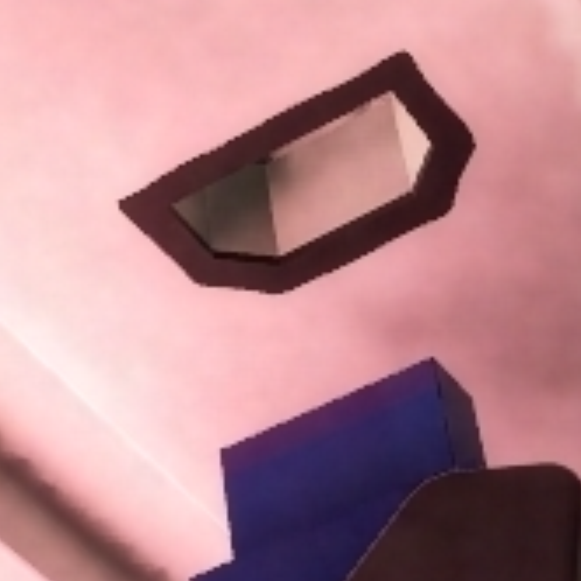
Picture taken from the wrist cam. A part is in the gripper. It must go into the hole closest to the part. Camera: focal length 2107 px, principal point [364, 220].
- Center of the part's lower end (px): [352, 430]
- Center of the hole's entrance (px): [312, 192]
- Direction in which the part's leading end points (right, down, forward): [-0.13, -0.75, 0.65]
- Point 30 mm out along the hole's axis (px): [370, 522]
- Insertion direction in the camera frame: [-0.14, -0.68, 0.72]
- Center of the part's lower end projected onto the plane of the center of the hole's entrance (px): [325, 272]
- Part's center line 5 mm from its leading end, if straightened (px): [362, 486]
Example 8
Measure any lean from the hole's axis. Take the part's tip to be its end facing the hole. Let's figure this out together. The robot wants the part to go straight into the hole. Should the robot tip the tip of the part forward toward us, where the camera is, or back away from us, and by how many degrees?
Back away from us, 5.2 degrees.
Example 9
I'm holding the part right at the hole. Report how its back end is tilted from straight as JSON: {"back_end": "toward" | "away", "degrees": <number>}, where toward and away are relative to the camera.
{"back_end": "away", "degrees": 5.2}
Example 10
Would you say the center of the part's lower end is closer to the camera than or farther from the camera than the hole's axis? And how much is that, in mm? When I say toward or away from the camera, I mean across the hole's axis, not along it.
Farther, 8.3 mm
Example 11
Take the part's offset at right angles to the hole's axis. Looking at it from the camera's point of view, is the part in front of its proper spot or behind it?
behind
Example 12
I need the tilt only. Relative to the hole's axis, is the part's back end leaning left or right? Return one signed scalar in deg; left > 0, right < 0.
1.0
